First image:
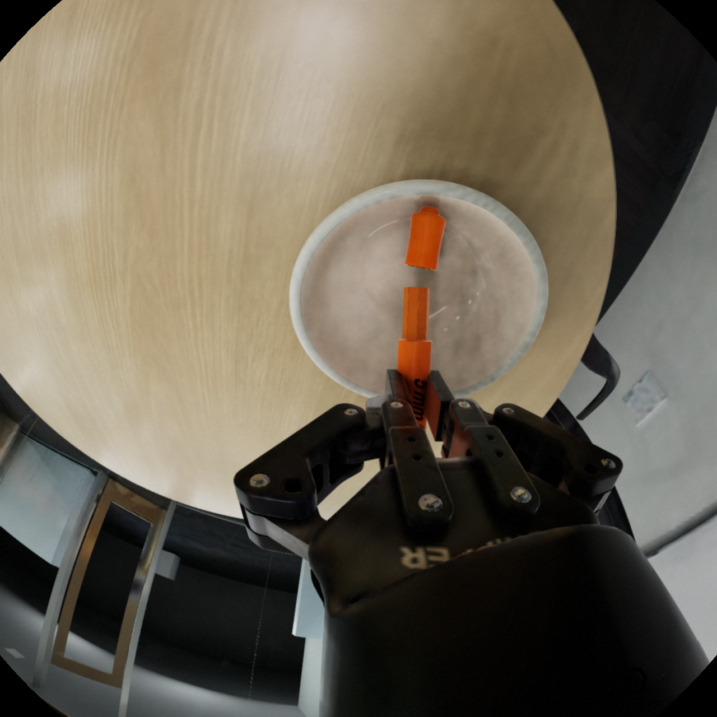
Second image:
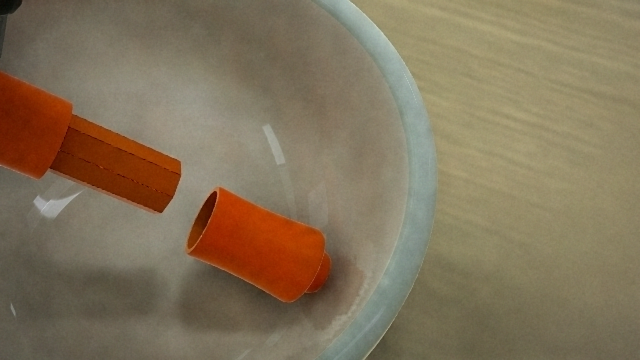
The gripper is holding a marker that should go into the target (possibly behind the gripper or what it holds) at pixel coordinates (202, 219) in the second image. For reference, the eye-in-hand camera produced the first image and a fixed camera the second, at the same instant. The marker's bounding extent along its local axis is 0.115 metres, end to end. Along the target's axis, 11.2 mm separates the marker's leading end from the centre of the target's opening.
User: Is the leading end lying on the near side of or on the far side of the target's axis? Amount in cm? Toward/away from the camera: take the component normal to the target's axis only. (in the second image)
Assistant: Near side, 0.41 cm
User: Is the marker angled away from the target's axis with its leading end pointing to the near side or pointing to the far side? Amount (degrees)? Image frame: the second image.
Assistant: Far side, 11°
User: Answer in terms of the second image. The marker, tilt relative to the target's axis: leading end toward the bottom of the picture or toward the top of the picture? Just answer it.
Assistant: Up
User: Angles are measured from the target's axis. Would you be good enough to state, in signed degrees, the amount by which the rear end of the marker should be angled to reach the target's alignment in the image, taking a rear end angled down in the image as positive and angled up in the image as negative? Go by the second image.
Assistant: -2°
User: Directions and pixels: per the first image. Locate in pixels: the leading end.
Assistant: (416, 288)
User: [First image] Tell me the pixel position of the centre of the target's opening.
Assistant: (420, 267)
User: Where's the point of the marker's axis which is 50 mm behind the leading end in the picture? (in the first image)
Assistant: (412, 383)
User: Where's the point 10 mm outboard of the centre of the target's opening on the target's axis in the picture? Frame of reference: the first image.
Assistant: (417, 285)
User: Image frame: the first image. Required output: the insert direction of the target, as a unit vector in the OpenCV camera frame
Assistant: [0.15, -0.95, -0.27]
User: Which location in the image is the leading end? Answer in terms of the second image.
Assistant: (167, 187)
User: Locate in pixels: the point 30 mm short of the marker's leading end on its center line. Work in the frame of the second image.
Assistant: (40, 134)
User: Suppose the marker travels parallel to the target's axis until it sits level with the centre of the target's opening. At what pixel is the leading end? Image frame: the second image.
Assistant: (211, 208)
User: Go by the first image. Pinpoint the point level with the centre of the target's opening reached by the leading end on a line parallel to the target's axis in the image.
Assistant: (420, 267)
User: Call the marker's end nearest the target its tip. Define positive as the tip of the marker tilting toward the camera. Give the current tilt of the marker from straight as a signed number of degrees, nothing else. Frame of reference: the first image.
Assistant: -7
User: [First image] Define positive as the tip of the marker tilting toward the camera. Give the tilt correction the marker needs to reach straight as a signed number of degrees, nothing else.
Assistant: 7
